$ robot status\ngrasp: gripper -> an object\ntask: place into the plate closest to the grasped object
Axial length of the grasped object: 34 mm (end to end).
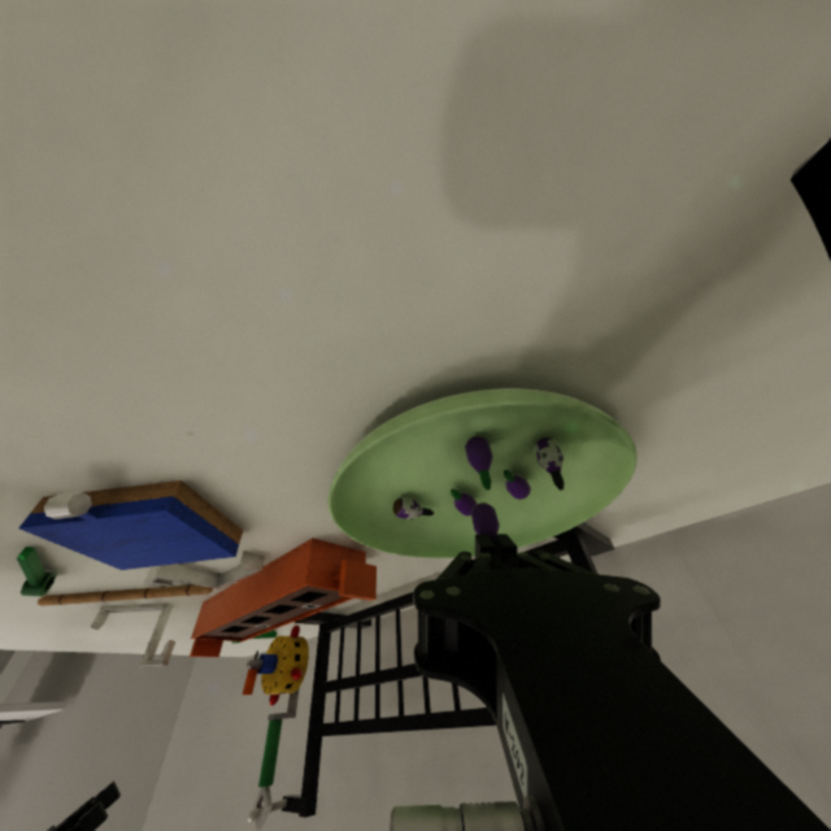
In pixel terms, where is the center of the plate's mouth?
(478, 506)
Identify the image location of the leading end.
(481, 507)
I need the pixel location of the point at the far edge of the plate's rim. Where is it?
(489, 553)
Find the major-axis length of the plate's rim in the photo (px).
305
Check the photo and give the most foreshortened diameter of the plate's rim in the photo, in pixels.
143
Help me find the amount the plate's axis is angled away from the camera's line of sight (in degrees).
65
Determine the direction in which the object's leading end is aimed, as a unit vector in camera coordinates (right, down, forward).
[-0.05, -0.65, 0.76]
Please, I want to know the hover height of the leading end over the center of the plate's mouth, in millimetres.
6
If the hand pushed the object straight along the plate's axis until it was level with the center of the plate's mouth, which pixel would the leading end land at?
(479, 498)
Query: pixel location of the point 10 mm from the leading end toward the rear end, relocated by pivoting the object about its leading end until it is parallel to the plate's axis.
(485, 522)
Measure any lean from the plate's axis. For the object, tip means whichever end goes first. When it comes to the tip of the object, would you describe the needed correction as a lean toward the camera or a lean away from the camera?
Toward
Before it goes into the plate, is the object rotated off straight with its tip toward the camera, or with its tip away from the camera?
It's rotated with its tip away from the camera.
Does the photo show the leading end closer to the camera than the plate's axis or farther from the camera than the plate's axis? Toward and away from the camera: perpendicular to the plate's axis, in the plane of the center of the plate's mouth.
closer
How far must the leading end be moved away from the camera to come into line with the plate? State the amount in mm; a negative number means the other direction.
+11
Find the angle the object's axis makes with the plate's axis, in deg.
7
